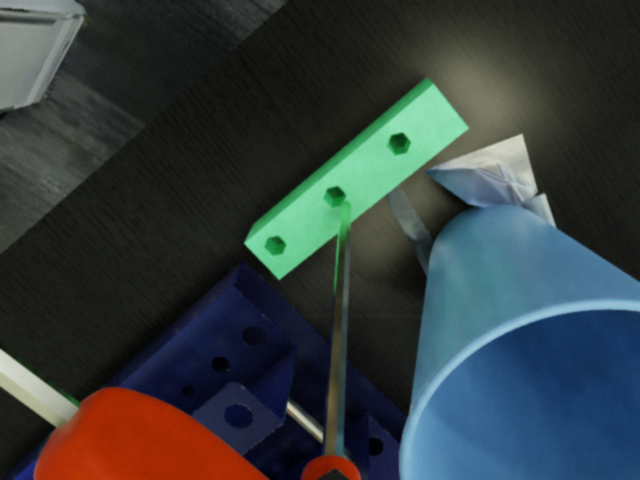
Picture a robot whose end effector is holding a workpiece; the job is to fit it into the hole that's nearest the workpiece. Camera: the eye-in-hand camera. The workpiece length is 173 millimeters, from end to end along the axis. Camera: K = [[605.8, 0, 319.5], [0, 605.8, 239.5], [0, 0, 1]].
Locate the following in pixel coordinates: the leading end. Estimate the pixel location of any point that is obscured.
[345, 204]
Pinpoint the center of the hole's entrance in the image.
[334, 196]
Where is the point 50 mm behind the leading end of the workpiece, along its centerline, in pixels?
[337, 262]
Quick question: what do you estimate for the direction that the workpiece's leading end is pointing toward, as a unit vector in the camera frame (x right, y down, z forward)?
[0.09, -0.42, 0.90]
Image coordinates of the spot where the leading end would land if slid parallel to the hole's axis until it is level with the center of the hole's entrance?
[346, 202]
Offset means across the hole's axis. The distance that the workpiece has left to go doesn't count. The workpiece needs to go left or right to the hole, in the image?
Left
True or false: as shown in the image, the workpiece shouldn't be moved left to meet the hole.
False
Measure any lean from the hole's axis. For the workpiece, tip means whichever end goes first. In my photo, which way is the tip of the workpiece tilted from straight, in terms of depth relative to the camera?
Toward the camera
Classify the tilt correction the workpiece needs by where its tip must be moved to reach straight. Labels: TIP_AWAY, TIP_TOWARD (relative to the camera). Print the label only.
TIP_AWAY
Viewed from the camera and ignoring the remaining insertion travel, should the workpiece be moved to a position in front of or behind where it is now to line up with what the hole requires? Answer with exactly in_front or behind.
in_front
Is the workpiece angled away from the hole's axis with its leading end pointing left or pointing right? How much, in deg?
Right, 1 degree
